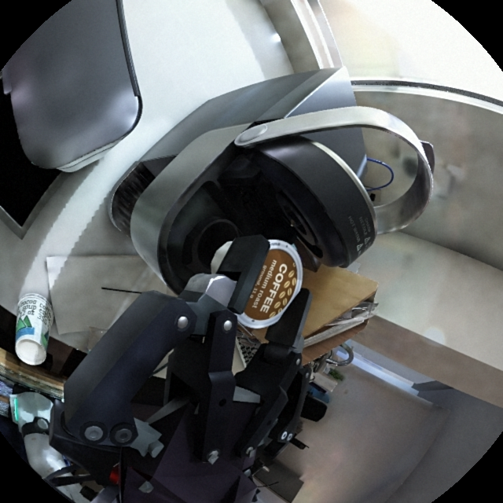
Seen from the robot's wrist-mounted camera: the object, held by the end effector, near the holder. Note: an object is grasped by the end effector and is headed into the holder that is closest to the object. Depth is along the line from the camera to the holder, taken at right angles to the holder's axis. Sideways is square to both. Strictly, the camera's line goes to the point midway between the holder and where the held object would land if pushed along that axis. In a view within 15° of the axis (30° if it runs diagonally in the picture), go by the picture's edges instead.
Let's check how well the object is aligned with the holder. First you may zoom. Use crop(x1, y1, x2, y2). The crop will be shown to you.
crop(140, 120, 330, 310)
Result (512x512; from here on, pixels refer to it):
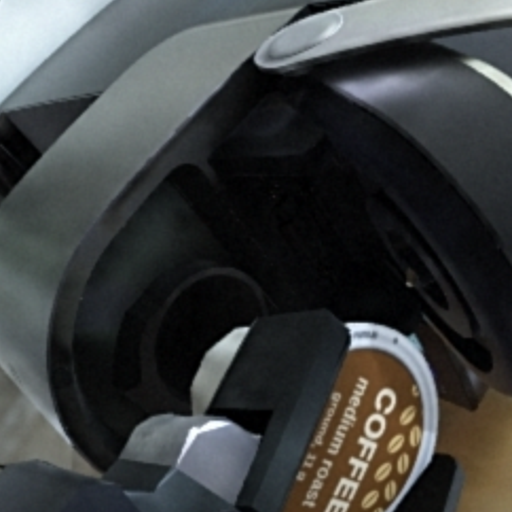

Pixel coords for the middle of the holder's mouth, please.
(212, 341)

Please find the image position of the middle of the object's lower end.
(251, 393)

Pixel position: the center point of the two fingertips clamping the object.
(379, 392)

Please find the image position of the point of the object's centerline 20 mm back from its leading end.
(290, 414)

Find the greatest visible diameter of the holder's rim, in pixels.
136

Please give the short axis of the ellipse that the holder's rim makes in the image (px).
102

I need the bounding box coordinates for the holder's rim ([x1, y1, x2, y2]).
[154, 274, 263, 403]

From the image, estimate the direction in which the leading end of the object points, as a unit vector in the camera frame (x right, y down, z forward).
[-0.53, -0.20, 0.82]

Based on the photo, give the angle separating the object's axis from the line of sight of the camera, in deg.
32

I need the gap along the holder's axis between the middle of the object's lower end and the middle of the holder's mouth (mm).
41.0

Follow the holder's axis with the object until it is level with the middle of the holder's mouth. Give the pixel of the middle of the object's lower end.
(170, 347)

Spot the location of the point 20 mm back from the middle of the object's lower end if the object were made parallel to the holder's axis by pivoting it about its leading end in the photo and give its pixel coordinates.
(304, 422)

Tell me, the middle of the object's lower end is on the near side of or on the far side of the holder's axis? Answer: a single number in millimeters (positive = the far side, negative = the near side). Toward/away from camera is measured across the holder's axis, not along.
-14.6

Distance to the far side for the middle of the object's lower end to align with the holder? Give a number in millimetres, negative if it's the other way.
+14.6

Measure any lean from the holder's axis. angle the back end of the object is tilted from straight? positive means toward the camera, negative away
+15°

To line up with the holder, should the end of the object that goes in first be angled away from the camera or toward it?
toward

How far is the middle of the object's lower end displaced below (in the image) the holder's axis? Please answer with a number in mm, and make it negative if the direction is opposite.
+8.3
